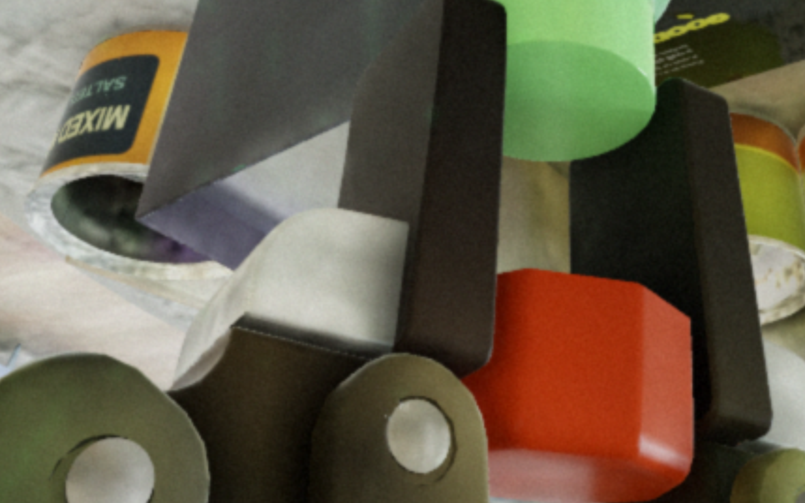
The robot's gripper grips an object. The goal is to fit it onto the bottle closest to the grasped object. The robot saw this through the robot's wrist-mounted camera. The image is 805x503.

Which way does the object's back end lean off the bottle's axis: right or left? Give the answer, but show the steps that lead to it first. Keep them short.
Leading end at (555, 319)
10 mm back along its center line: (549, 435)
If it were straight, that would be at (555, 433)
The difference has a component of 6.3 px left
At about 11.77 px/mm, that's 6.3 / 11.77 = 0.5 mm
Its back end leans asin(0.5 / 10) = 3° that way, so its leading end points right
Answer: Left
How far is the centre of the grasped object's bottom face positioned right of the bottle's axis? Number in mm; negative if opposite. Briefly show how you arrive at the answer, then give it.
Leading end at (555, 319), bottle at (549, 106)
Gap along the axis ≈ 21.5 mm
Pushed straight on, it lands at (555, 121)
Its miss has a component of 5.2 px right
Scale that way ≈ 9.62 px/mm
Offset = 5.2 / 9.62 = 0.5 mm
Answer: 0.5
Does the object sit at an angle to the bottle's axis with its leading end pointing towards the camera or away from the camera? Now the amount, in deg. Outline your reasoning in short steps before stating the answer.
If it were straight, the object would be seen about 67° from end-on
It's seen about 71° from end-on
Its back end leans 71 - 67 = 4° away from the camera, so its leading end points towards the camera
Answer: 4 degrees towards
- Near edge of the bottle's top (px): (549, 39)
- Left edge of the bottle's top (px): (442, 106)
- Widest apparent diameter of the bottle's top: 211 px
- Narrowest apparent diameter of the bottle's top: 123 px
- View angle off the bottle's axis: 55 degrees
